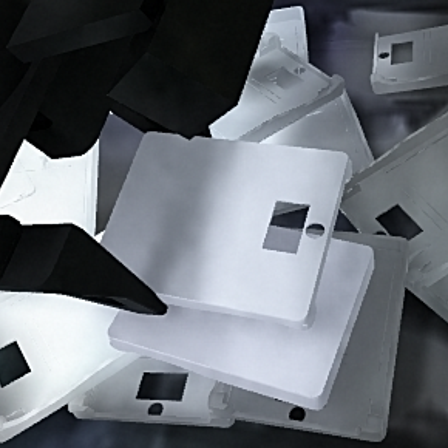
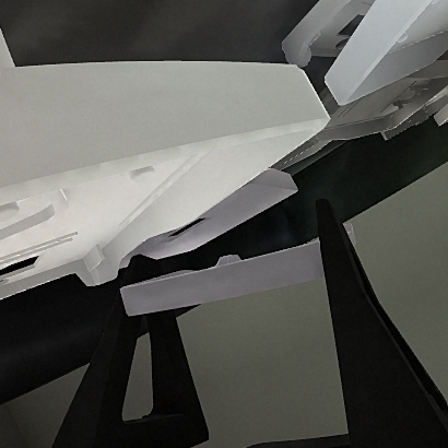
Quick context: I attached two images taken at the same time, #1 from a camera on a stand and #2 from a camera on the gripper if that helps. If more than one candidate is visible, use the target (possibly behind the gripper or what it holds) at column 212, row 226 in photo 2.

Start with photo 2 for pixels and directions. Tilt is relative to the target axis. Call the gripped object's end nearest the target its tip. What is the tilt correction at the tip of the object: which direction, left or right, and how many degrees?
Left, 13°
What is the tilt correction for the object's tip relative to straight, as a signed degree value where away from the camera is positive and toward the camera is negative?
+3°
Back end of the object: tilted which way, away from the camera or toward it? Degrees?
Away from the camera, 3°
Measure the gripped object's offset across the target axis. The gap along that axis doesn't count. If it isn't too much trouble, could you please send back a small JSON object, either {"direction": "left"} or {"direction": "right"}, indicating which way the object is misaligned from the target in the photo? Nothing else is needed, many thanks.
{"direction": "right"}
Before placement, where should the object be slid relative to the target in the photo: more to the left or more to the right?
It should be slid more to the left.
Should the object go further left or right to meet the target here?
left
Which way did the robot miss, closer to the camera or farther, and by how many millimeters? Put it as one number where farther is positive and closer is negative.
-14.3 mm
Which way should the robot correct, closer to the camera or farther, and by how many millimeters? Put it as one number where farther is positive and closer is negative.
+14.3 mm
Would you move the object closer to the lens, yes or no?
No
